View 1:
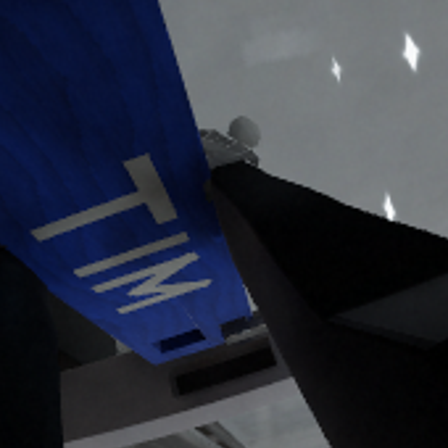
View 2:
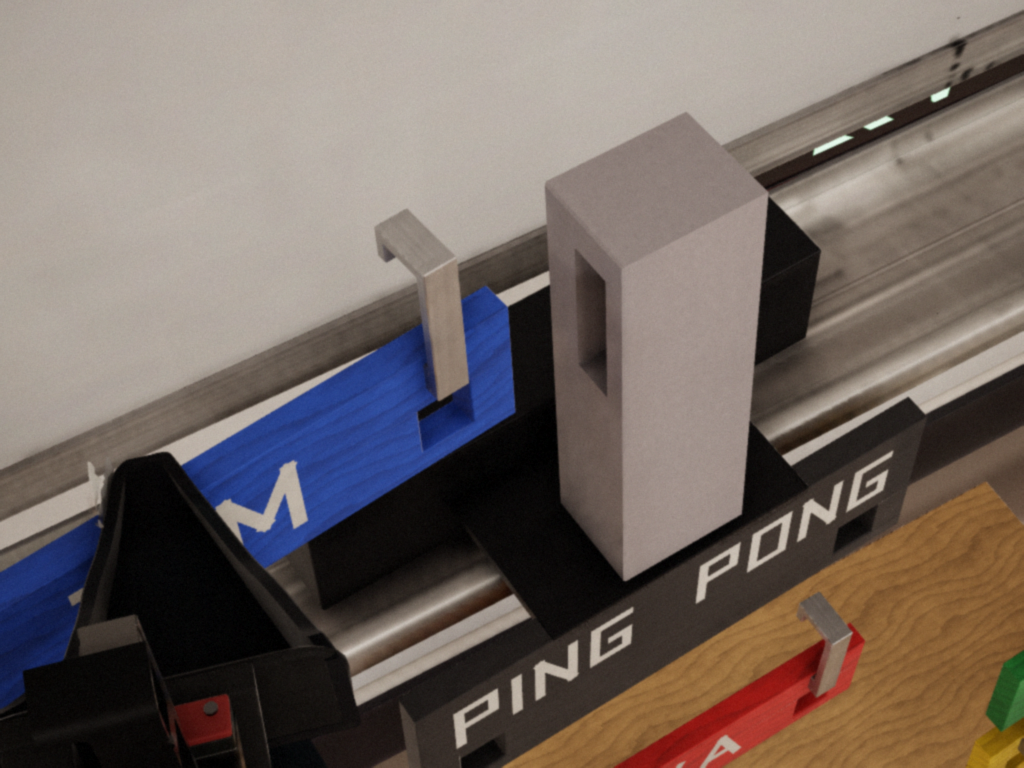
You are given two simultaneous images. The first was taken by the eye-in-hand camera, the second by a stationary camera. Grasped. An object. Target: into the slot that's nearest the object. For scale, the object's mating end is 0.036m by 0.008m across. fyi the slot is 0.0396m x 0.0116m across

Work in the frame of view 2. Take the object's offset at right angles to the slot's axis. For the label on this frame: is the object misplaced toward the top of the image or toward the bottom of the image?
Top
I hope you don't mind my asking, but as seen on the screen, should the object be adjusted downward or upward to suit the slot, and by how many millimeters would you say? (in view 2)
Downward, 4.1 mm
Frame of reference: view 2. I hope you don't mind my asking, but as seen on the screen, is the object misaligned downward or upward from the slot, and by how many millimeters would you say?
Upward, 4.1 mm
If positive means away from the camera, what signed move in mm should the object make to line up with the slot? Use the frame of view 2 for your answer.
-4.6 mm
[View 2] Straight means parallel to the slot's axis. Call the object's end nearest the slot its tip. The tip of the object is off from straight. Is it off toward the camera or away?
away
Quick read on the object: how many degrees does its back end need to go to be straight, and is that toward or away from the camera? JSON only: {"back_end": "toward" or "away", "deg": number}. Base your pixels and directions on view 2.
{"back_end": "away", "deg": 3.1}
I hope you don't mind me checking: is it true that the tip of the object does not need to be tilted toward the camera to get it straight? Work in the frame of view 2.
No
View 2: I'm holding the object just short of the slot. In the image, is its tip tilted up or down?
Up
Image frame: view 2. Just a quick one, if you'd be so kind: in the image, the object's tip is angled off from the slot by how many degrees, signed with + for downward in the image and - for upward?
-3.4°
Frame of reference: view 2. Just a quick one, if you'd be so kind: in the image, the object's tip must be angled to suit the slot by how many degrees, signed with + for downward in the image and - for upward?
+3.4°
